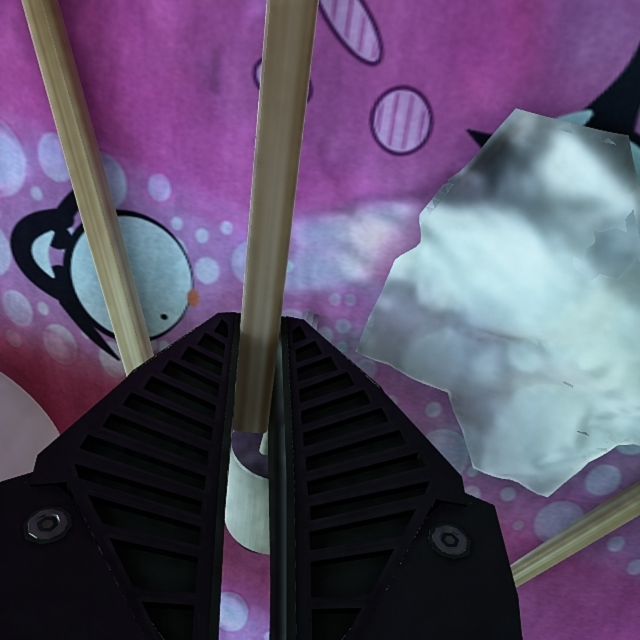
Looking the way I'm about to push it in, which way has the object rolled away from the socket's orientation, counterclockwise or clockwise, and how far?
Counterclockwise, 5.6°.
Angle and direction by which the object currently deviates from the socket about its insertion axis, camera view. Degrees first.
5.6° counterclockwise
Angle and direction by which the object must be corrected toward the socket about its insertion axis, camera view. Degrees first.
5.6° clockwise
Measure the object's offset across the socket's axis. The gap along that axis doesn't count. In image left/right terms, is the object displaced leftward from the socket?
Yes
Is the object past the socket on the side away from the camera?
Yes
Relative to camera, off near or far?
Far
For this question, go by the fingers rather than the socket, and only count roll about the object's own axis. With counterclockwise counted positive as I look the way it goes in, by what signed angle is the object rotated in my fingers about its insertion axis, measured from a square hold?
-4.0°
